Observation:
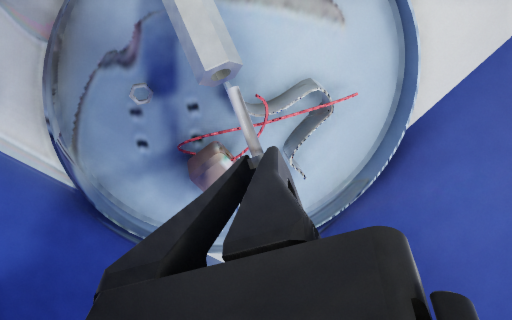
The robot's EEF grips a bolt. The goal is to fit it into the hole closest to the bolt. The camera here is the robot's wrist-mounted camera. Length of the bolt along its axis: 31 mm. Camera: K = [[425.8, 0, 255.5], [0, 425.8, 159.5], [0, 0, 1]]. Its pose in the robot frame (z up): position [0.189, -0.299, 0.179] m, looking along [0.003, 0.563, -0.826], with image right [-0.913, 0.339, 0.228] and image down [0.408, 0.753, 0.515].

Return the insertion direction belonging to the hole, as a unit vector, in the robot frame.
[0.00, -0.69, -0.72]

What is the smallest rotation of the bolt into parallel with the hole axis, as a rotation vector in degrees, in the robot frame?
[13, -2, 2]

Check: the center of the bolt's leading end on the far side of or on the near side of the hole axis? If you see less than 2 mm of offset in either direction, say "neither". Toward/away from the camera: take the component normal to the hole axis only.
neither

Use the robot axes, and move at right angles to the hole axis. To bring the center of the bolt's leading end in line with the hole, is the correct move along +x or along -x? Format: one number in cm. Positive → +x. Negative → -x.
0.19

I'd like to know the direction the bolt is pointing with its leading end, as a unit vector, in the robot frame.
[-0.06, -0.84, -0.54]

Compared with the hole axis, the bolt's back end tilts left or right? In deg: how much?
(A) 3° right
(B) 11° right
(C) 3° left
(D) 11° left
C

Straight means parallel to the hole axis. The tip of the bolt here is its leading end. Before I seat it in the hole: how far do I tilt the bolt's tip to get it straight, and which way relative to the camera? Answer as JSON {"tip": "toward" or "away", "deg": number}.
{"tip": "away", "deg": 13}

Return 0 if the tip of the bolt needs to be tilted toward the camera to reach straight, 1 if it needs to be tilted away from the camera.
1

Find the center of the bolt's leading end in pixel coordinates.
[232, 88]

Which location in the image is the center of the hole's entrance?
[220, 74]

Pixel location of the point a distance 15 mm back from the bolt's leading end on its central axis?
[246, 125]

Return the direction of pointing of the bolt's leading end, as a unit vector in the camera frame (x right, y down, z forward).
[-0.36, -0.93, -0.02]

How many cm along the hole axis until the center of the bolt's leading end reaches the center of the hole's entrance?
0.67 cm

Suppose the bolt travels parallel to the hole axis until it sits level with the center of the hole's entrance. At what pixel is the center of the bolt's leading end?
[225, 73]

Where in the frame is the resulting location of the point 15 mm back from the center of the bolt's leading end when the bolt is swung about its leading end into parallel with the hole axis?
[248, 123]
